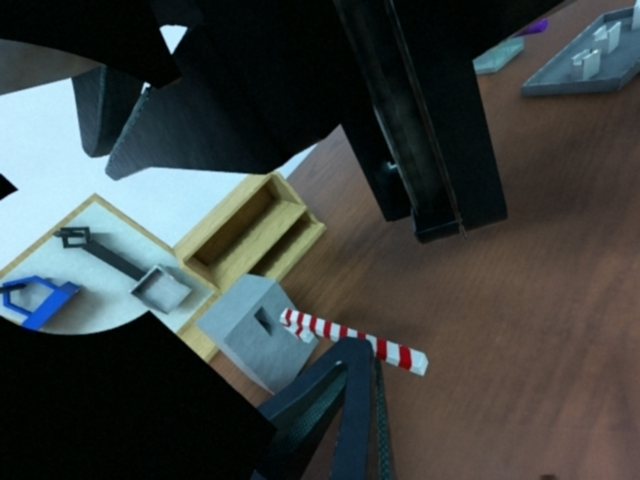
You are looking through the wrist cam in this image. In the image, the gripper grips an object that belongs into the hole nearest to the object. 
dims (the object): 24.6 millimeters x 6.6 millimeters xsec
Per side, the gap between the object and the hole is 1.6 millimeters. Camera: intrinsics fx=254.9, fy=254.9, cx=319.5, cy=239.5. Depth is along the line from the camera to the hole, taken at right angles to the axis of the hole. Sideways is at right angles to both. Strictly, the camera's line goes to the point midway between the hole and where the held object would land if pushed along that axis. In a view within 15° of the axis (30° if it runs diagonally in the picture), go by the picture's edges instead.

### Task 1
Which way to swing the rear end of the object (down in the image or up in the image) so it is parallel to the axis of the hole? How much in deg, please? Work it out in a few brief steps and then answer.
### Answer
Leading end at (285, 320)
50 mm back along its center line: (341, 342)
If it were straight, that would be at (342, 341)
The difference has a component of 1.6 px down in the image
At about 1.92 px/mm, that's 1.6 / 1.92 = 0.8 mm
Its rear end leans asin(0.8 / 50) = 1° that way, so its leading end points up in the image
Answer: 1 deg up
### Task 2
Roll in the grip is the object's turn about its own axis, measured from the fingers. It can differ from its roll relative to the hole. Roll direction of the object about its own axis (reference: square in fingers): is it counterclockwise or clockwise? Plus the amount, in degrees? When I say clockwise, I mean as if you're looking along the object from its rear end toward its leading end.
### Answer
1 deg counterclockwise
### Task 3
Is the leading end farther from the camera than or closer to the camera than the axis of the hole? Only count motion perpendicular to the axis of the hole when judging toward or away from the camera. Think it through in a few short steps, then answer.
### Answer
Leading end at (285, 320), hole at (266, 321)
Gap along the axis ≈ 33.0 mm
Pushed straight in, it lands at (258, 310)
Its miss has a component of 12.4 px closer to the camera
Scale that way ≈ 1.01 px/mm
Offset = 12.4 / 1.01 = 12.3 mm
Answer: Closer
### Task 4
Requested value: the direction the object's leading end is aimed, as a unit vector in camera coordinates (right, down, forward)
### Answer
[-0.71, -0.02, 0.70]
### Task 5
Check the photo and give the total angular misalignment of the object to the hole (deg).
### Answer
1
